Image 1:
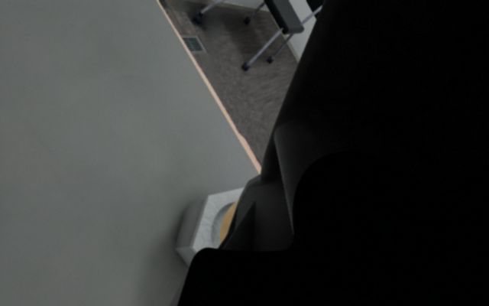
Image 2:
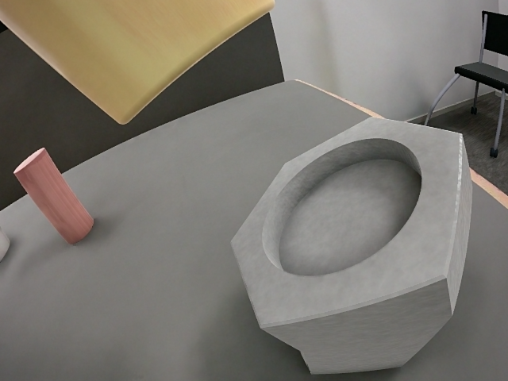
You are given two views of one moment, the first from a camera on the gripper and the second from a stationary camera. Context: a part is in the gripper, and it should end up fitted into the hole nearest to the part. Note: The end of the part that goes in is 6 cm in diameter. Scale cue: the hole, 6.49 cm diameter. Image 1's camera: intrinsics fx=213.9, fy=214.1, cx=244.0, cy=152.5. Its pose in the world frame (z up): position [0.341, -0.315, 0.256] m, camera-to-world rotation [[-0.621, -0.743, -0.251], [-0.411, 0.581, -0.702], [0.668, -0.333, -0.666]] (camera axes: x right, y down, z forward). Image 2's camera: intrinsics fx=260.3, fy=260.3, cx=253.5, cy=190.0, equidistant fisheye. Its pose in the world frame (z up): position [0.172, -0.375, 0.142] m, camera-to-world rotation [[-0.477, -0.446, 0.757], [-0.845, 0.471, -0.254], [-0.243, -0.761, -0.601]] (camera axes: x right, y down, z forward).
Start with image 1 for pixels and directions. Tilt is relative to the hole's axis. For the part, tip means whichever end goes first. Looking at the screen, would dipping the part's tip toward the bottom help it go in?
Yes

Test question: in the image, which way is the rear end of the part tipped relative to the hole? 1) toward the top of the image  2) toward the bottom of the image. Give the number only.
2

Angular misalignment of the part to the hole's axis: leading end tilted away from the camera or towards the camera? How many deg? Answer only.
5° towards

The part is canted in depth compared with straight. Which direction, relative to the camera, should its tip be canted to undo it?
Away from the camera

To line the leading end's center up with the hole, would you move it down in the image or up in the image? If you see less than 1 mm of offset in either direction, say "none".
up

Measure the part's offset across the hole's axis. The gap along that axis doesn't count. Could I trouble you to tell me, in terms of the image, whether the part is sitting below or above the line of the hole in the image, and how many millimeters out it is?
Below, 1.8 mm

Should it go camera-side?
No.

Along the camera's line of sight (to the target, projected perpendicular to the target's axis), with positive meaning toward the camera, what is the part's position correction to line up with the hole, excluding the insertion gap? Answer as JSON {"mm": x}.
{"mm": -8.6}
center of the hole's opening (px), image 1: [242, 232]
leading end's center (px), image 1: [255, 234]
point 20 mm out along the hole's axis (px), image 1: [248, 232]
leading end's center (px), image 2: [196, 62]
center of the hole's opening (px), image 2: [334, 195]
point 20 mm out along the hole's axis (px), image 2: [305, 154]
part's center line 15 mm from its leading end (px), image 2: [166, 25]
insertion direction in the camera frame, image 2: [0.61, 0.68, 0.40]
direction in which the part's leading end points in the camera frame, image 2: [0.57, 0.66, 0.49]
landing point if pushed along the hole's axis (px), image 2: [313, 204]
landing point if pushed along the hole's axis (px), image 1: [234, 234]

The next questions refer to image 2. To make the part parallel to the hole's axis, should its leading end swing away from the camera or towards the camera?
towards

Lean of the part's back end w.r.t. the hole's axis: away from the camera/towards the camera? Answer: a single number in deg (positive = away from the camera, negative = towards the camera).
-5

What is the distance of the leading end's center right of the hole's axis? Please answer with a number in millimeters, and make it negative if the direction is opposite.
-8.2

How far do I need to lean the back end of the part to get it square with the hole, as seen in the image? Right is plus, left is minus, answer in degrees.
-2°

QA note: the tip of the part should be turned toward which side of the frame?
Right
